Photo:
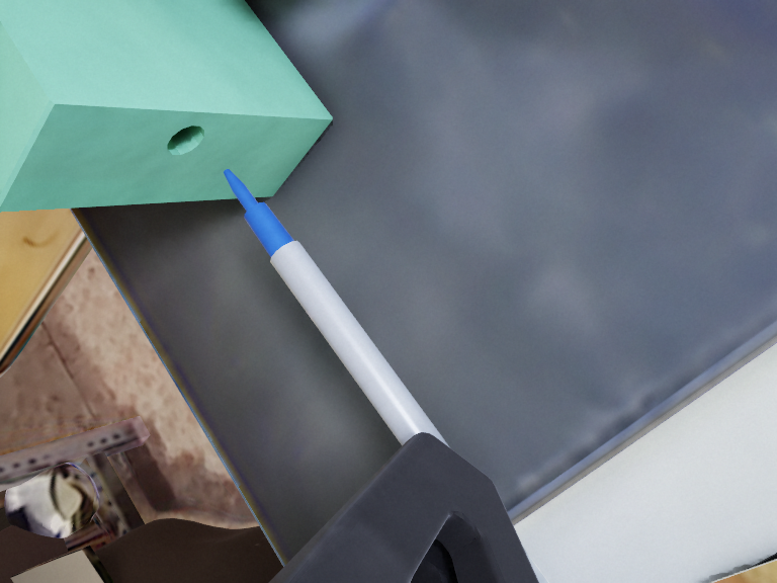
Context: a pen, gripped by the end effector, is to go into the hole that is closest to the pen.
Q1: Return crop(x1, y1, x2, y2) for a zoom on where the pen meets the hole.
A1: crop(130, 30, 400, 300)
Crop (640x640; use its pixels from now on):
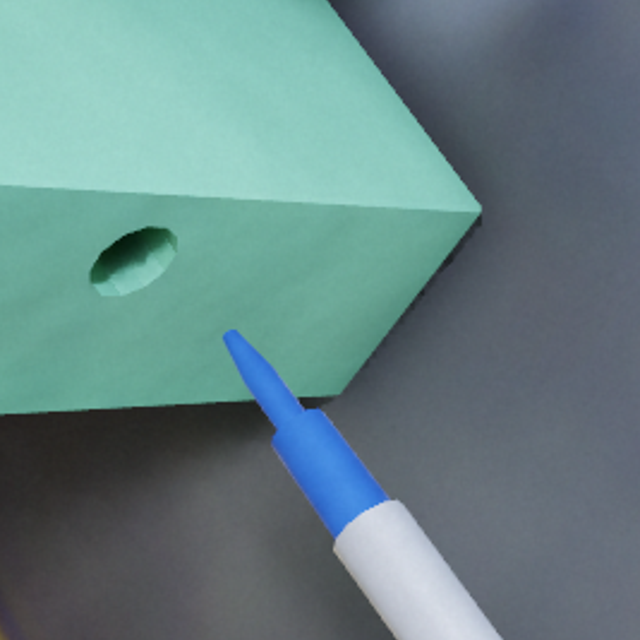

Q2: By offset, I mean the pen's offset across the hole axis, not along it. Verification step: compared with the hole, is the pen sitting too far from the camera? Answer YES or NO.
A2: NO

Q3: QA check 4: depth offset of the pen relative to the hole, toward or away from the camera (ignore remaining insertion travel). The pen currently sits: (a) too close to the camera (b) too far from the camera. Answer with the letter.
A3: a

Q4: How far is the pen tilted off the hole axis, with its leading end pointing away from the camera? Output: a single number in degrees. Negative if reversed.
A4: -1

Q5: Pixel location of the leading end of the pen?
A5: [229, 334]

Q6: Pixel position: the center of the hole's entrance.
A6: [133, 261]

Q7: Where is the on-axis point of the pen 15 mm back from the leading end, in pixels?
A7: [344, 494]

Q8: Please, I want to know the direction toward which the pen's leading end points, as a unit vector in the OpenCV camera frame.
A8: [-0.58, -0.77, 0.25]

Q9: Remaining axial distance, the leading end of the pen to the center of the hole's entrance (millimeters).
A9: 10 mm

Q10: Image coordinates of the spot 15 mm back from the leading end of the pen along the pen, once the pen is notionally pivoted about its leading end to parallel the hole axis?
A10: [339, 496]

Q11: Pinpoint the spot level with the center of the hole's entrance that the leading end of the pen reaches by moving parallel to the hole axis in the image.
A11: [157, 229]
